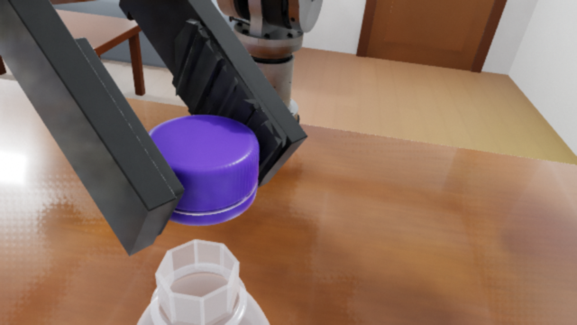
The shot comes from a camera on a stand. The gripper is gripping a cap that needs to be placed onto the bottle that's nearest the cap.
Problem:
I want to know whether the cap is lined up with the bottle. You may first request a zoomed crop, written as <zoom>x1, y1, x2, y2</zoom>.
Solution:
<zoom>60, 65, 320, 325</zoom>
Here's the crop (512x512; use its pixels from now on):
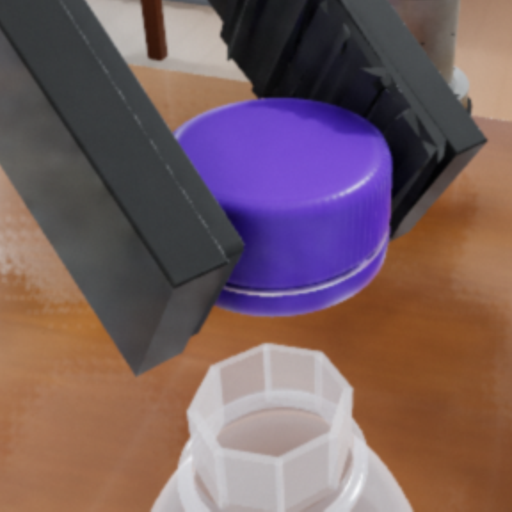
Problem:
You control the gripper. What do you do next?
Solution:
Move the cap 2.4 mm to the left and 4.9 mm toward the viewer. Then push it straight on.
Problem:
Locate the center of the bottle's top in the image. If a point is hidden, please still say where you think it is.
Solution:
[272, 398]
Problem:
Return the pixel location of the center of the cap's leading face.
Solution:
[282, 244]
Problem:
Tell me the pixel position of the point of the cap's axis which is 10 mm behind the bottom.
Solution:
[279, 186]
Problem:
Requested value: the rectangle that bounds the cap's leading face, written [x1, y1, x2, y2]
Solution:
[171, 186, 387, 317]
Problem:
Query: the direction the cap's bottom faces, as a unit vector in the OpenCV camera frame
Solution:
[-0.08, 0.83, 0.56]
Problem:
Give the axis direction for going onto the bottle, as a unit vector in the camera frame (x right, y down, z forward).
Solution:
[-0.09, 0.83, 0.55]
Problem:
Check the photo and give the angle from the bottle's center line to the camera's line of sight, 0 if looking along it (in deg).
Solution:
42.0
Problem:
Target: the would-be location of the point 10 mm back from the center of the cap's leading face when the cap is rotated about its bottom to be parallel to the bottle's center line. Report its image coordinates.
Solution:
[280, 186]
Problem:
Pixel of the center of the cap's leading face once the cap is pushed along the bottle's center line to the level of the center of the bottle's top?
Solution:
[286, 373]
